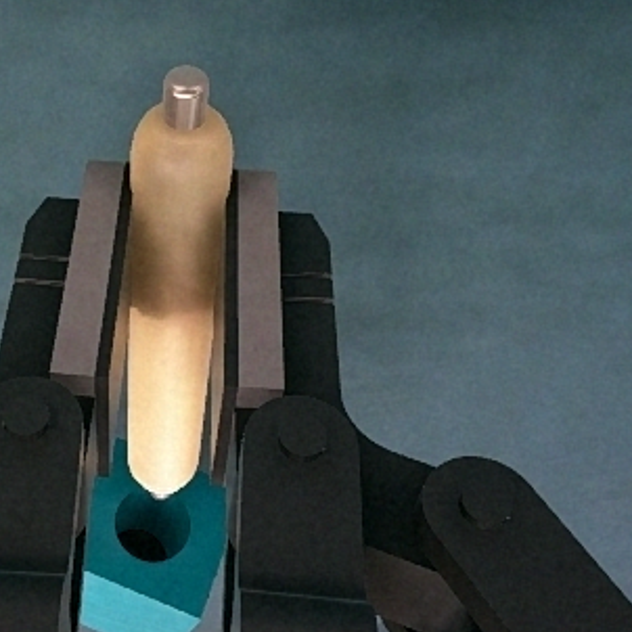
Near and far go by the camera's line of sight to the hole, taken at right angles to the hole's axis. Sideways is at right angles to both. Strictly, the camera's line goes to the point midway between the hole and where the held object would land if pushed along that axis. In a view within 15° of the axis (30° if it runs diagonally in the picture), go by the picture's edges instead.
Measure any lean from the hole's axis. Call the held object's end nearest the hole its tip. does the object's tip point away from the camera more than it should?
no

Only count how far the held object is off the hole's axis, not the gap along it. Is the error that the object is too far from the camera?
Yes

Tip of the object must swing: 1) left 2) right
1

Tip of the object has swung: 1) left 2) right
2
